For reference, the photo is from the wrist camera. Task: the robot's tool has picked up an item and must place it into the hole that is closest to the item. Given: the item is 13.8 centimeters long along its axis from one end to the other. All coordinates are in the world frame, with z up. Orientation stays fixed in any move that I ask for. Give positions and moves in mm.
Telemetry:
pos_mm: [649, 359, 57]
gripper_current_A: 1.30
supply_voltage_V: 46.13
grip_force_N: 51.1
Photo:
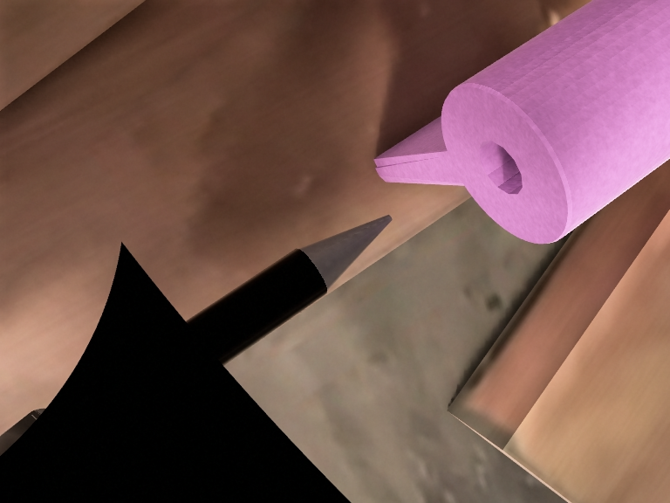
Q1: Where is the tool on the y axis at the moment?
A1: 359

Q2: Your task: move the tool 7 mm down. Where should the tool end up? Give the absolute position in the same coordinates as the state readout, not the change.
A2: [649, 359, 50]
